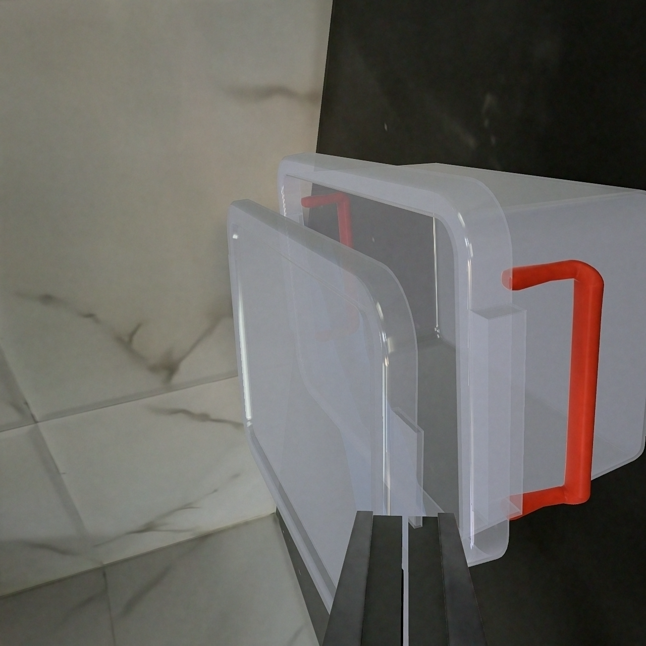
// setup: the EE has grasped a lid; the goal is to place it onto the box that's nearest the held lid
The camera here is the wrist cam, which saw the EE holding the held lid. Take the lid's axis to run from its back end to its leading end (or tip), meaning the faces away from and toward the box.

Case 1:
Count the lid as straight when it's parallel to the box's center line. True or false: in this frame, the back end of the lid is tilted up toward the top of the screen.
True
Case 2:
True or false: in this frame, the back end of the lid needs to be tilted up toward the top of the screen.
False
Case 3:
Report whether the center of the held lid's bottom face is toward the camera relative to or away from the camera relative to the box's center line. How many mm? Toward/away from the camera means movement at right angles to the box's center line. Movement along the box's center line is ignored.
toward, 11.0 mm
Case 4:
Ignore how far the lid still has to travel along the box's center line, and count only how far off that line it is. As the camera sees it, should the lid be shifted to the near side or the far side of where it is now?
the far side
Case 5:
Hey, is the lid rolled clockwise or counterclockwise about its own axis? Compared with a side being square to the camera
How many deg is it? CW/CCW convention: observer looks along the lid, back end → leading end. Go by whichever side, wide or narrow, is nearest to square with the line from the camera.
clockwise, 25.5 deg
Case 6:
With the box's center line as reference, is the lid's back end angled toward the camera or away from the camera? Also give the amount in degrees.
toward, 0.7 deg
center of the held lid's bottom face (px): (304, 393)
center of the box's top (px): (350, 325)
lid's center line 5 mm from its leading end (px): (292, 395)
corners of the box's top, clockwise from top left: (268, 154), (487, 197), (487, 610), (294, 377)
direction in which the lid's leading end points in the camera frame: [0.94, -0.14, 0.30]
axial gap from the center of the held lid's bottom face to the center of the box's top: 31.1 mm
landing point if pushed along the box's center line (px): (371, 376)
